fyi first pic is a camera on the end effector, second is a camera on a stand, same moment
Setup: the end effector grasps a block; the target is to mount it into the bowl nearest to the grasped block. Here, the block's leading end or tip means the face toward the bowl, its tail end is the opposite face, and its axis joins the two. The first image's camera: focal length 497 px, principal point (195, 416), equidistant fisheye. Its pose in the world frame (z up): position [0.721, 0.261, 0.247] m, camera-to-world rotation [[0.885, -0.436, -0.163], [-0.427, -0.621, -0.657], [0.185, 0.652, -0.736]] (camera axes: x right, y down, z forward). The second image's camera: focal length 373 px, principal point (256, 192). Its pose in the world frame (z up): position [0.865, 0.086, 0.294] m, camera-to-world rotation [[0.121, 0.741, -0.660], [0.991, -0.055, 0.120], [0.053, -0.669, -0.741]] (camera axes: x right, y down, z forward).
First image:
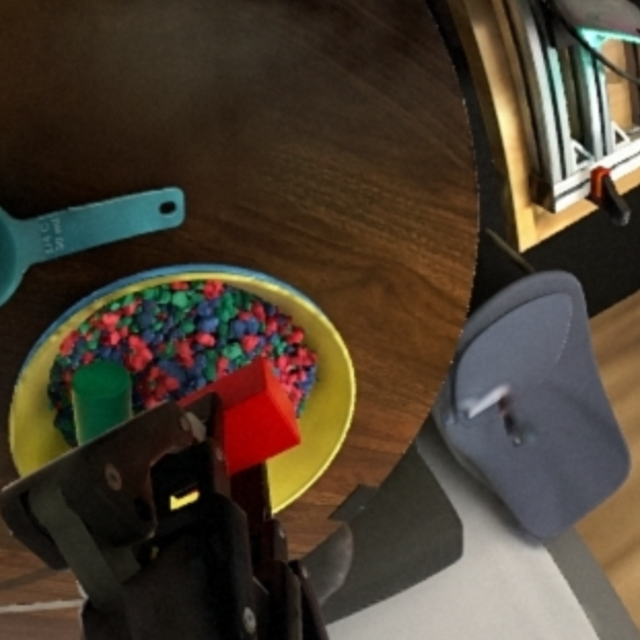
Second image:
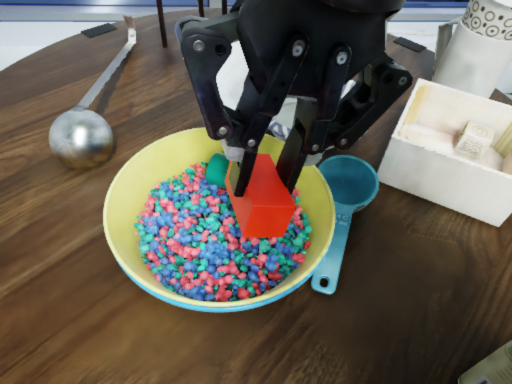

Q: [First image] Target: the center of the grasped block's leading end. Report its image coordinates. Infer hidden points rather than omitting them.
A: (219, 411)
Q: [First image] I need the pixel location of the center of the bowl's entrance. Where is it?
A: (190, 437)
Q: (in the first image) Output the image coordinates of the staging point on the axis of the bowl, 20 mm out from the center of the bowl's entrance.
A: (198, 466)
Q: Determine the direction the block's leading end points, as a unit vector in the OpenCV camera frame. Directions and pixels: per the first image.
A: [0.05, -0.56, 0.83]
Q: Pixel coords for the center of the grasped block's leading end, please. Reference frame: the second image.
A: (251, 208)
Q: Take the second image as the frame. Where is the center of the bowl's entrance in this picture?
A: (223, 199)
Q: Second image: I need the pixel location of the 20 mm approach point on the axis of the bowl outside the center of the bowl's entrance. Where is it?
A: (222, 181)
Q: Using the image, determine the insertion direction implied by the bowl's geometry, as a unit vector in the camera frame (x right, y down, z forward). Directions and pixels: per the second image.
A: [-0.05, 0.67, 0.74]
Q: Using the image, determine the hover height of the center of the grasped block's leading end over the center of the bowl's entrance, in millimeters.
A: 13.6
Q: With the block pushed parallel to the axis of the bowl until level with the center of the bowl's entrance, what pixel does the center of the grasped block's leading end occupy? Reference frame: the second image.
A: (251, 219)
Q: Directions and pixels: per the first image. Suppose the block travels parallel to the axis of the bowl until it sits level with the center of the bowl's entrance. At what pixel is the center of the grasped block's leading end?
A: (213, 392)
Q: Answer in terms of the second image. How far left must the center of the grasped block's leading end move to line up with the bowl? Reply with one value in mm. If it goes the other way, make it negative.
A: 21.7
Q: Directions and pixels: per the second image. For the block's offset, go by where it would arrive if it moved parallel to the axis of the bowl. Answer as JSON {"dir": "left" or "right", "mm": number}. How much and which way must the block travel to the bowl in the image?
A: {"dir": "left", "mm": 21.7}
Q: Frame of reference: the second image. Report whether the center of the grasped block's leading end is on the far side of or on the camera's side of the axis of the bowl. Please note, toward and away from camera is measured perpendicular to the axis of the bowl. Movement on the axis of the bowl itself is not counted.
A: Camera's side
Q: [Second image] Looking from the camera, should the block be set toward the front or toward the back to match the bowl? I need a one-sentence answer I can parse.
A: It should be set toward the back.
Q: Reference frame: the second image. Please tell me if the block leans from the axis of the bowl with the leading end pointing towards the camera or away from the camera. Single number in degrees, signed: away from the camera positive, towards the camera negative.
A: -10
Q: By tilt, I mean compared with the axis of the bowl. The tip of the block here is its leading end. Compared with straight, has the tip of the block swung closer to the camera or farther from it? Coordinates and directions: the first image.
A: farther
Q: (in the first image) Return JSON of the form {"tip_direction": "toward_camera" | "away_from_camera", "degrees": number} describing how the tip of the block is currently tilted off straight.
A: {"tip_direction": "away_from_camera", "degrees": 11}
